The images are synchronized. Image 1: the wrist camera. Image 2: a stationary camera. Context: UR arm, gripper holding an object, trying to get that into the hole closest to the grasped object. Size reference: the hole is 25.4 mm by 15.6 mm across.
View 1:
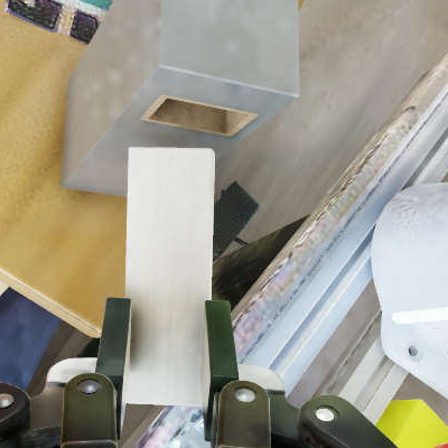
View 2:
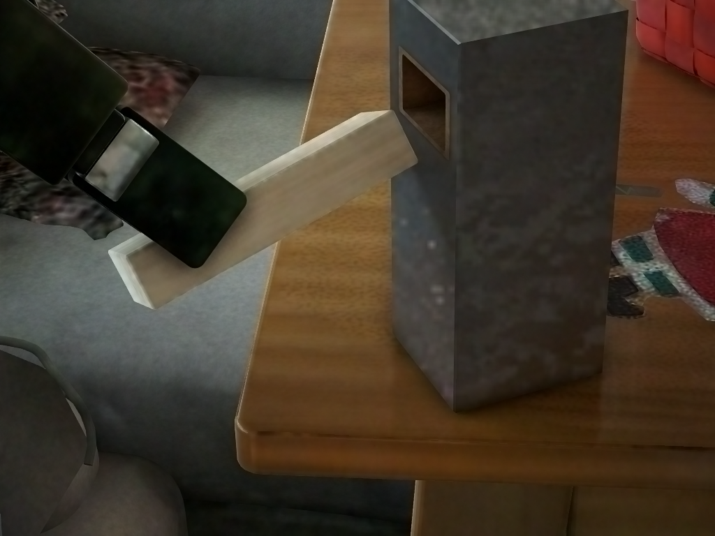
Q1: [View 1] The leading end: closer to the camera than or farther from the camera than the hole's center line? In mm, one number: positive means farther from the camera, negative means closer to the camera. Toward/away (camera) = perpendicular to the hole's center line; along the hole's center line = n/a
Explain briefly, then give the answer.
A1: View 1: leading end at (173, 149), hole at (198, 116)
View 2: leading end at (390, 136), hole at (423, 102)
Let g be the gap along the axis, d the offset away from view 1's camera, and s the offset to the right in view 1
s ≈ -7.2 mm
In view 1 it looks 9.8 mm out along the axis: 0.91 g + 0.41 d + 0.01 s = 9.8
In view 2 it looks 6.7 mm across the axis (down is positive): 0.99 d + 0.12 s = 6.7
Solving: g = 7.4 mm, d = 7.6 mm
=> 7.6

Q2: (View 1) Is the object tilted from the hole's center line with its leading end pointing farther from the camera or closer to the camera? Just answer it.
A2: Closer

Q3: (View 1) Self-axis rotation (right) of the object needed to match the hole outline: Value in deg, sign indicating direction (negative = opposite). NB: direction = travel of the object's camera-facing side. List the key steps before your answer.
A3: Across its leading end, its midline runs from (132, 148) to (214, 150)
Matched to the hole, that would run from (133, 147) to (210, 152)
So it's rolled about 27° left
=> 27

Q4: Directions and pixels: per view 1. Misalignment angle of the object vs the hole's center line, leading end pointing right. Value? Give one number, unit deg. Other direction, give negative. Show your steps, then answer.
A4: Leading end at (173, 149)
50 mm back along its center line: (168, 317)
If it were straight, that would be at (167, 316)
The difference has a component of 0.0 px right
At about 3.45 px/mm, that's 0.0 / 3.45 = 0.0 mm
Its rear end leans asin(0.0 / 50) = 0° that way
=> 0

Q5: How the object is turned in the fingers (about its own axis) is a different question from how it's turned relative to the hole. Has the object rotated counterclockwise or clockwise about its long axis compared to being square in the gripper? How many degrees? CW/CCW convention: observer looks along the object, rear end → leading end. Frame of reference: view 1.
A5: 8 degrees counterclockwise

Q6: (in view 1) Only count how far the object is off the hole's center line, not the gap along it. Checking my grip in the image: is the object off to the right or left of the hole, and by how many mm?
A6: Left, 7.2 mm

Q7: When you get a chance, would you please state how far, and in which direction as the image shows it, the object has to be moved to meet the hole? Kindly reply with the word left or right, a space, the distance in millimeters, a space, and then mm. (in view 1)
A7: right 7.2 mm
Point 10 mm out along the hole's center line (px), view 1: (197, 149)
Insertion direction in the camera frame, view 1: [0.02, -0.97, 0.25]
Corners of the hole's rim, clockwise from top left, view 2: (402, 53), (445, 94), (445, 152), (402, 109)
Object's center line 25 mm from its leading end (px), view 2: (305, 183)
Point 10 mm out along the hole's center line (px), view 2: (386, 109)
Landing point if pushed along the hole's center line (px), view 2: (417, 130)
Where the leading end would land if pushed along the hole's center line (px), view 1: (173, 126)
